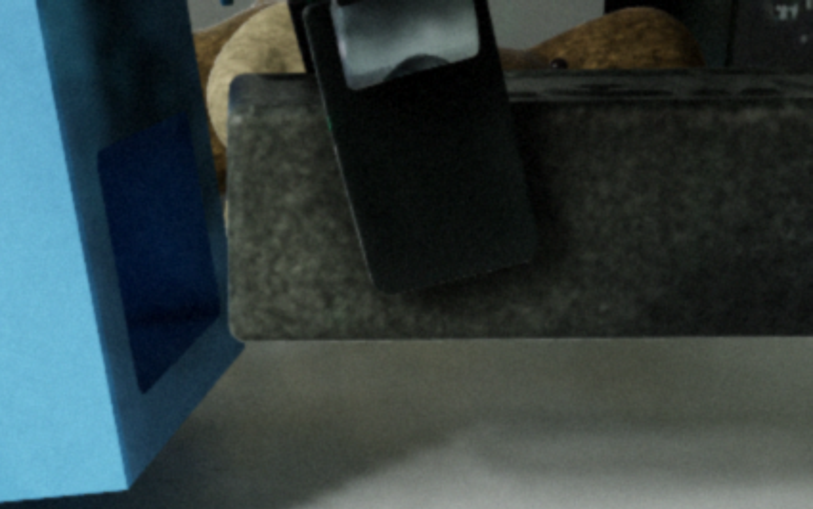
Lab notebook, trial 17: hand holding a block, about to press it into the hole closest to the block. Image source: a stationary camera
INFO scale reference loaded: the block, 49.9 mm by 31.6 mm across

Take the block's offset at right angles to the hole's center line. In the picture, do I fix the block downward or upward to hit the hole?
Fix it downward in the picture.

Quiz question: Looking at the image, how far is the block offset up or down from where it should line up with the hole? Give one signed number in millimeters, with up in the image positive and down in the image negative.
+5 mm

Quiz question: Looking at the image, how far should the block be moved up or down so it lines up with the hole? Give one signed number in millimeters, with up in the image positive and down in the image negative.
-5 mm

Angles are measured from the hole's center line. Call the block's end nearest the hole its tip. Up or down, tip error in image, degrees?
Up 7.2°

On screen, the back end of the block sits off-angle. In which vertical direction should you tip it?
Up

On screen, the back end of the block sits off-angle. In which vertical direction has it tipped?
Down

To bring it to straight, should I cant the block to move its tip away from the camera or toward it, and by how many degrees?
Tip away from the camera, 12.9°

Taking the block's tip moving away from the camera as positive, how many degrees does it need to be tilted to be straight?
12.9°

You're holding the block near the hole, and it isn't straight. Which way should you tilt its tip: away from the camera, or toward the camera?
away
